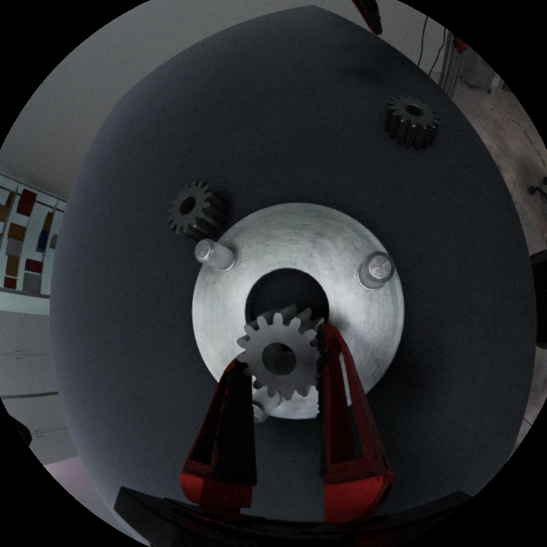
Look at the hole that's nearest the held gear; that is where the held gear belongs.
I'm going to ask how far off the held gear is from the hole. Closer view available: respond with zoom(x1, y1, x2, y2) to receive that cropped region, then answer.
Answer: zoom(210, 250, 420, 460)
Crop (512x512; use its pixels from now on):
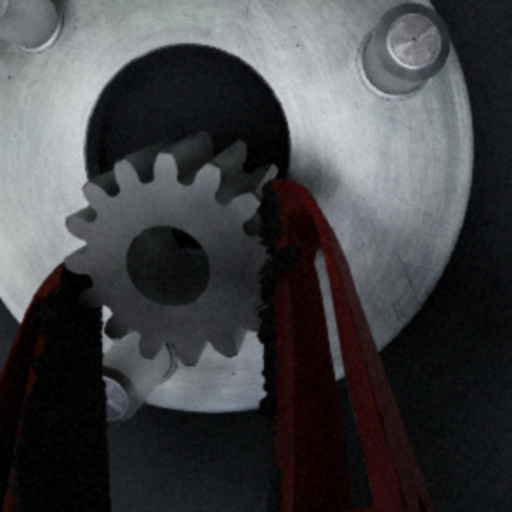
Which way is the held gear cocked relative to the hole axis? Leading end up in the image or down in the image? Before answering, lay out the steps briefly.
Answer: Leading end at (203, 225)
20 mm back along its center line: (176, 257)
If it were straight, that would be at (179, 242)
The difference has a component of 14.8 px down in the image
At about 5.18 px/mm, that's 14.8 / 5.18 = 2.9 mm
Its rear end leans asin(2.9 / 20) = 8° that way, so its leading end points up in the image
Final answer: up
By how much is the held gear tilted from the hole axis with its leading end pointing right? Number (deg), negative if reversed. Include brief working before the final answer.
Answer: Leading end at (203, 225)
20 mm back along its center line: (176, 257)
If it were straight, that would be at (179, 242)
The difference has a component of 3.4 px left
At about 5.23 px/mm, that's 3.4 / 5.23 = 0.7 mm
Its rear end leans asin(0.7 / 20) = 2° that way, so its leading end points right
Final answer: 2
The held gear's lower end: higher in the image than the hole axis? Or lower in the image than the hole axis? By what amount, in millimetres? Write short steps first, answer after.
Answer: Leading end at (203, 225), hole at (181, 150)
Gap along the axis ≈ 6.1 mm
Pushed straight in, it lands at (209, 221)
Its miss has a component of 70.6 px down in the image
Scale that way ≈ 4.21 px/mm
Offset = 70.6 / 4.21 = 16.8 mm
Final answer: lower, 16.8 mm
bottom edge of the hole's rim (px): (181, 256)
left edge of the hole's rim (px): (84, 149)
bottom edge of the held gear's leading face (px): (206, 310)
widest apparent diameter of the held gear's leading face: 187 px
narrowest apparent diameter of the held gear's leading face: 172 px
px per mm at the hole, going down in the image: 4.2
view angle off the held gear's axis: 23°
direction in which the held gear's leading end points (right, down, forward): [0.35, 0.02, 0.94]
